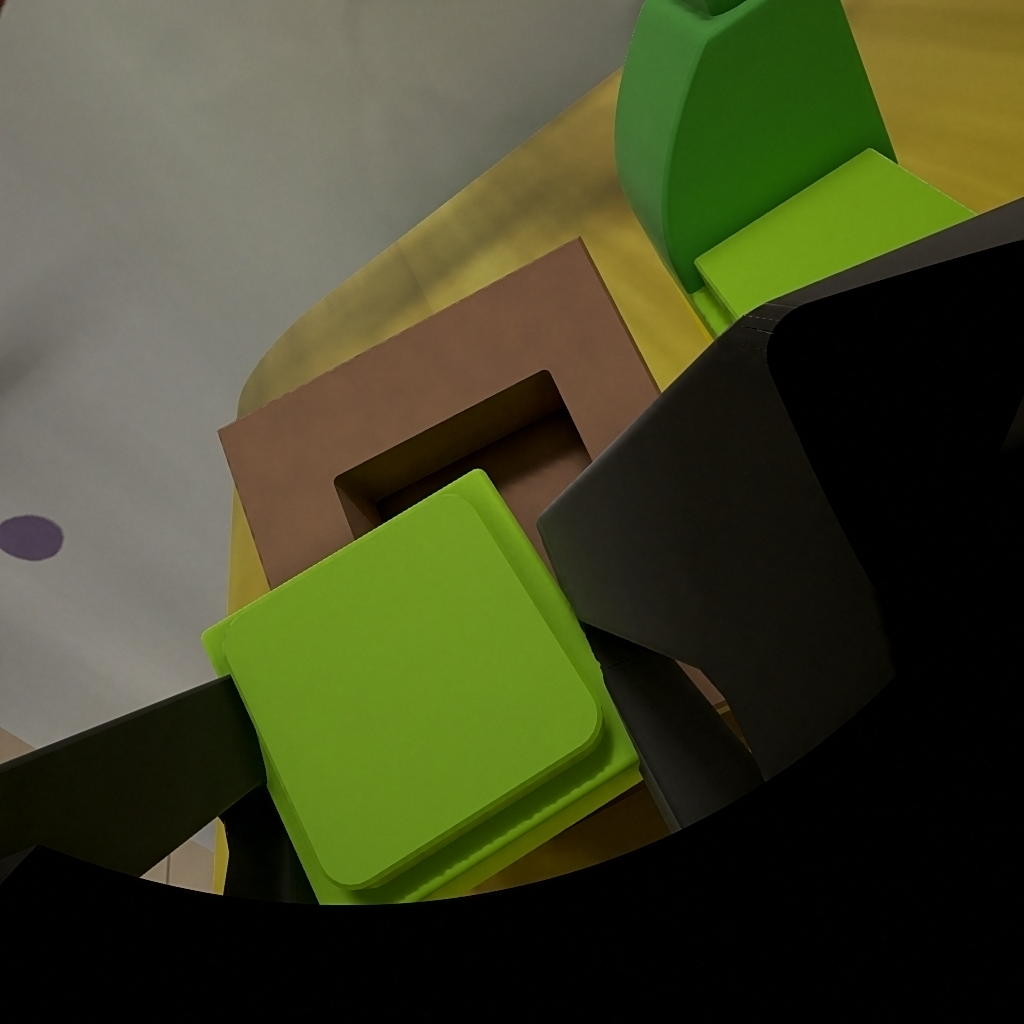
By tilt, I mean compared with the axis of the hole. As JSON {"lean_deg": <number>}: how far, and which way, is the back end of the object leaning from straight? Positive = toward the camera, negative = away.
{"lean_deg": 4}
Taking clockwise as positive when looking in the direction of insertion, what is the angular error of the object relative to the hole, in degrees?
-9°
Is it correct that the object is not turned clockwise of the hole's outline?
Yes
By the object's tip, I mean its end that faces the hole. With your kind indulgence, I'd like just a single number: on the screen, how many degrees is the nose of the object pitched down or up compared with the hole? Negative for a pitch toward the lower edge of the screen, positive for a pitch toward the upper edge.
-10°
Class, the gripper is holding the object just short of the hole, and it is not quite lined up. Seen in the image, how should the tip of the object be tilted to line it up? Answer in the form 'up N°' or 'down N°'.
up 10°
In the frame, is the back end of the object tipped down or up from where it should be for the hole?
up
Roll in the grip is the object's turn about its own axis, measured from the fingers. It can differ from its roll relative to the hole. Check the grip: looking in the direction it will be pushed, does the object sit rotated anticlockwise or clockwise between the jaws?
It sits rotated anticlockwise between the jaws.
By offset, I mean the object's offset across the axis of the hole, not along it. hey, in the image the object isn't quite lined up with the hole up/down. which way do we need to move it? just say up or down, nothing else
up
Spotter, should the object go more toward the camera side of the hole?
No
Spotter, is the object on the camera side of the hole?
Yes
